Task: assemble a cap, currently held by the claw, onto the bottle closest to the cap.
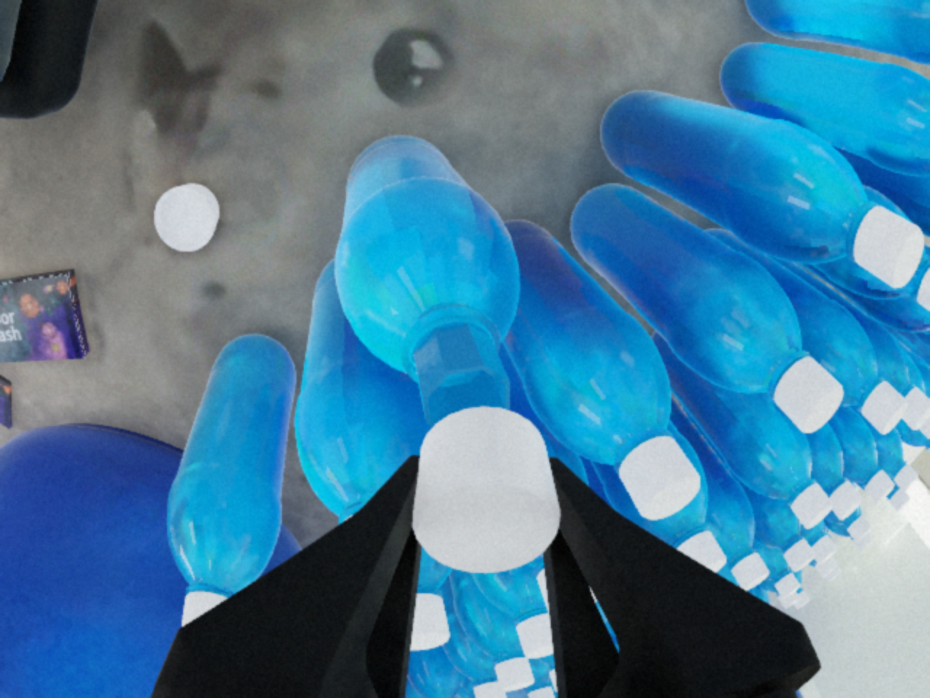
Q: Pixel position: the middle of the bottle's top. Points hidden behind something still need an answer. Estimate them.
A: (467, 402)
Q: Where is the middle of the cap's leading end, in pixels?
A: (483, 458)
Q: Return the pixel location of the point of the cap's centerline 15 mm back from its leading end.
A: (485, 502)
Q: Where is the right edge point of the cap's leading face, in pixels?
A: (545, 445)
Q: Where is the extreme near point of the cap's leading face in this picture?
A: (469, 407)
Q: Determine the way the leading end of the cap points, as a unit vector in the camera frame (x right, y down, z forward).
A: [0.00, -0.44, 0.90]
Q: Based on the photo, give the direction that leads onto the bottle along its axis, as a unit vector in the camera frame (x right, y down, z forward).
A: [-0.20, -0.56, 0.81]
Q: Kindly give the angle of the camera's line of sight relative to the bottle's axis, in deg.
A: 43
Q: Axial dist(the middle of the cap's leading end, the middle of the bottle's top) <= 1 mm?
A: no
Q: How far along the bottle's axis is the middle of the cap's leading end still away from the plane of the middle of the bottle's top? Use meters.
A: 0.018 m
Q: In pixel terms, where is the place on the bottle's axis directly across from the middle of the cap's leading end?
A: (483, 452)
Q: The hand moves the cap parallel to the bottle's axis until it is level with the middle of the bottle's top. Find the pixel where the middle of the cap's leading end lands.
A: (467, 409)
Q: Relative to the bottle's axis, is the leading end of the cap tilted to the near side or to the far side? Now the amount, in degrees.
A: 11 degrees to the far side
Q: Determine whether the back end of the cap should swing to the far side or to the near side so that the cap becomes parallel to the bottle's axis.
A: far side
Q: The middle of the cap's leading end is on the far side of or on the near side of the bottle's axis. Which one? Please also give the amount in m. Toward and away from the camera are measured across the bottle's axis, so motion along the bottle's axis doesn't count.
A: 0.002 m to the far side
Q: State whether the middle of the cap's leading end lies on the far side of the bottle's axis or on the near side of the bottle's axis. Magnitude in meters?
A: 0.002 m to the far side
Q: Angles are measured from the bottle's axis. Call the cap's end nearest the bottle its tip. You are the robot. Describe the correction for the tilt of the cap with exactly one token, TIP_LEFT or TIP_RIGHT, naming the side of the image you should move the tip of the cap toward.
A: TIP_LEFT
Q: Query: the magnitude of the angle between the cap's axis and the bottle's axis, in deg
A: 14
